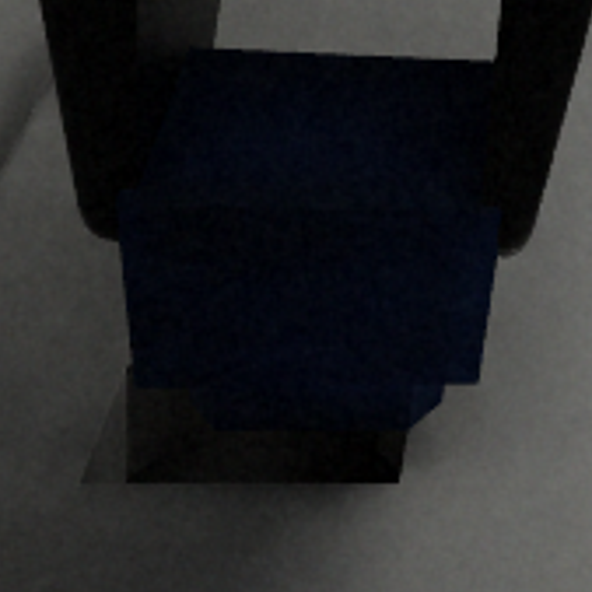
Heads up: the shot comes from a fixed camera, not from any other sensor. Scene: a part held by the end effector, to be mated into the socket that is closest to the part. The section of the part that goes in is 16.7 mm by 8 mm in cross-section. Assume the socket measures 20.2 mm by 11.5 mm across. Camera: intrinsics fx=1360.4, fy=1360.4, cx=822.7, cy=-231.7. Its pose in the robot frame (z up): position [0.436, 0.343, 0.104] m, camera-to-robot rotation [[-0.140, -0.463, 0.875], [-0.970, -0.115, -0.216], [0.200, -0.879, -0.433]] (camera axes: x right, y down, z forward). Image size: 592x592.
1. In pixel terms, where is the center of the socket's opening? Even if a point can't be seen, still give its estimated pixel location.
(263, 408)
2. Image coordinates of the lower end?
(323, 377)
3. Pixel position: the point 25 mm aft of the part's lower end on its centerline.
(330, 135)
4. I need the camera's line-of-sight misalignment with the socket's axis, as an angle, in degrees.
38°
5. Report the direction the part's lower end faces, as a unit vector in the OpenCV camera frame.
[-0.21, 0.82, 0.53]
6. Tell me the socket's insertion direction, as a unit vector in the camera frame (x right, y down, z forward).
[-0.20, 0.88, 0.43]
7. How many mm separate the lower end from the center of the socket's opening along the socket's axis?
3 mm
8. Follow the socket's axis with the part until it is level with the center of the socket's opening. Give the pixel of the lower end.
(321, 409)
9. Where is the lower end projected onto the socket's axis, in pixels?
(264, 375)
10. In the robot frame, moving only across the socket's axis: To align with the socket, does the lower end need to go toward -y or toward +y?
+y
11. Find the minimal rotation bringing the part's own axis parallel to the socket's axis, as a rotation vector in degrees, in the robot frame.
[0, 7, 0]
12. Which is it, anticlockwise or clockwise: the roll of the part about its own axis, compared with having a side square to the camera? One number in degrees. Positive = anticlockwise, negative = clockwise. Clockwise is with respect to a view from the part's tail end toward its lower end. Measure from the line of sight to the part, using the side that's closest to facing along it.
-8
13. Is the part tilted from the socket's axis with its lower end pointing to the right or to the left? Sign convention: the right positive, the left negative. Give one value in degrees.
+1
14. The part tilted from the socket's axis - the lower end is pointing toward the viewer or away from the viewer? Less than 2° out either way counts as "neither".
away
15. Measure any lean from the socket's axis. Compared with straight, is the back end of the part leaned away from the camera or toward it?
Toward the camera
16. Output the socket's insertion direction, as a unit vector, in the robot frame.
[0.00, 0.00, -1.00]
